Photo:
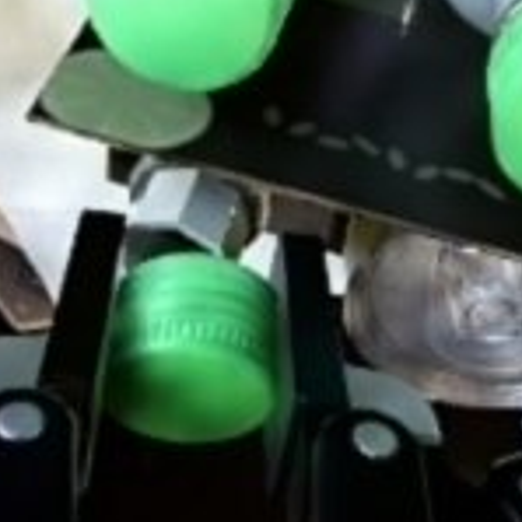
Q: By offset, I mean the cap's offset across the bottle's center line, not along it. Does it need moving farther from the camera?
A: Yes.
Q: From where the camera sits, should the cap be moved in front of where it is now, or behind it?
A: behind
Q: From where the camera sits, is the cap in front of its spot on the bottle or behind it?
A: in front
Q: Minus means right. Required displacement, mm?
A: 6 mm
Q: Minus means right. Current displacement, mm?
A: -6 mm
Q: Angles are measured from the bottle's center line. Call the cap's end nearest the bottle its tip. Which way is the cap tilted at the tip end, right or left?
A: Left
